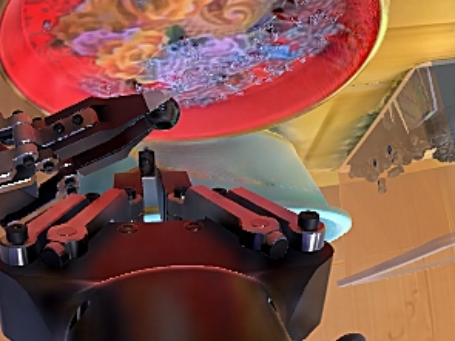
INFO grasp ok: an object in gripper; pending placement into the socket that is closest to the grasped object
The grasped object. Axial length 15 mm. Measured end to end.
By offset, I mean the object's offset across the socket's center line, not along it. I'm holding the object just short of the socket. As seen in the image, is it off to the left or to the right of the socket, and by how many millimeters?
To the left, 8.8 mm
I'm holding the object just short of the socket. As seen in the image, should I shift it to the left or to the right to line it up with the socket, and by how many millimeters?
To the right, 8.8 mm
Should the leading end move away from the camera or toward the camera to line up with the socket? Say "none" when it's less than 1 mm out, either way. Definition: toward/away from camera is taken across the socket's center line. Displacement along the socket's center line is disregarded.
toward
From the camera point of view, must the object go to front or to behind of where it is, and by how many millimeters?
To front, 9.8 mm
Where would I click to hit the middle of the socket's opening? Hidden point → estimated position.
(163, 125)
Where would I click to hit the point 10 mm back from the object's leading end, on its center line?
(147, 167)
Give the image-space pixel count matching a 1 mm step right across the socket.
2.1
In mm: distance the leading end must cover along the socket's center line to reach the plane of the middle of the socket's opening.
7.1 mm
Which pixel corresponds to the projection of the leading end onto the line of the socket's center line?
(163, 138)
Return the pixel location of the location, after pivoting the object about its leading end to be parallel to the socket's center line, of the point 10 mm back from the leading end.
(146, 166)
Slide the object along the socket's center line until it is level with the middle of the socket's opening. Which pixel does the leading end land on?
(145, 134)
